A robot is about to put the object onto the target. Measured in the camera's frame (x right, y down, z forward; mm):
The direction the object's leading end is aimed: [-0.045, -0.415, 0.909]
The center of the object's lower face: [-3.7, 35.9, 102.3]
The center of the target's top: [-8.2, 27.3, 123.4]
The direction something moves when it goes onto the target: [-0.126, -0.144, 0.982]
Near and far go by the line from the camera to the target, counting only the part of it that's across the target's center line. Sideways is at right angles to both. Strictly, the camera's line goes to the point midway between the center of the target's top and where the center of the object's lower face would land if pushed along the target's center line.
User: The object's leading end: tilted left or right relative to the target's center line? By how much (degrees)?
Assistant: 7 degrees right
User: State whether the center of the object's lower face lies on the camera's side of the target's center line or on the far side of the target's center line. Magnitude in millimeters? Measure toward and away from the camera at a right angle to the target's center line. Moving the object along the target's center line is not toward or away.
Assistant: 5.7 mm to the far side
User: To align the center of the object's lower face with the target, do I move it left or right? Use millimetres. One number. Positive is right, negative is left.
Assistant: -0.8
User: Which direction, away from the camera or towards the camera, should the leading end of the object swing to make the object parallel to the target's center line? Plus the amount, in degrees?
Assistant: 15 degrees away
